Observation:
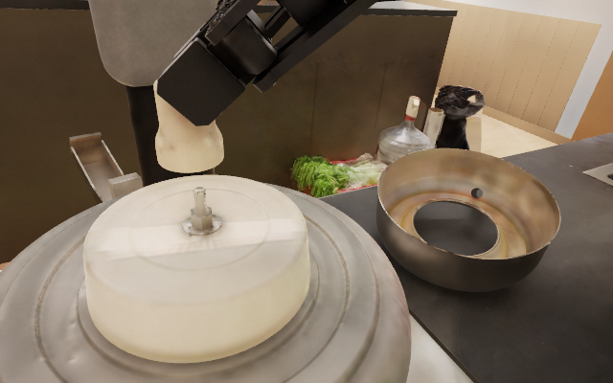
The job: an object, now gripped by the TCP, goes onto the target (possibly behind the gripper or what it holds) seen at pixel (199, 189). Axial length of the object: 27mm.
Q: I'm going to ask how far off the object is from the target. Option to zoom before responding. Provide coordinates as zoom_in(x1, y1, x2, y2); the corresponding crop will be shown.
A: zoom_in(110, 80, 250, 220)
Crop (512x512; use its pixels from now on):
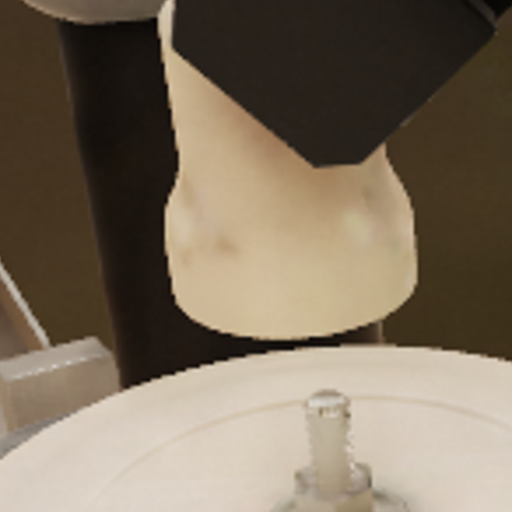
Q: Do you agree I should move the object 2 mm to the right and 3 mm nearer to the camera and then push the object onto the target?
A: No. That move goes the wrong way. Shift the object 2 mm to the right and 3 mm further from the camera. Then push it straight on.
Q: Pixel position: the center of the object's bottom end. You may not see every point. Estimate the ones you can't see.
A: [298, 286]
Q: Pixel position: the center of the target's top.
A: [326, 398]
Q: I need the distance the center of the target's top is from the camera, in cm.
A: 14.6 cm
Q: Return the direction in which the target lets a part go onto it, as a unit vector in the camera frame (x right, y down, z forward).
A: [-0.07, 0.85, 0.52]
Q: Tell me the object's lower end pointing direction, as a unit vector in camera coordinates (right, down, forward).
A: [-0.06, 0.86, 0.51]
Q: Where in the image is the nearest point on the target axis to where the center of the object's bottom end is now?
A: [315, 272]
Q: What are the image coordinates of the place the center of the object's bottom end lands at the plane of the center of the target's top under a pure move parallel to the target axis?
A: [310, 413]
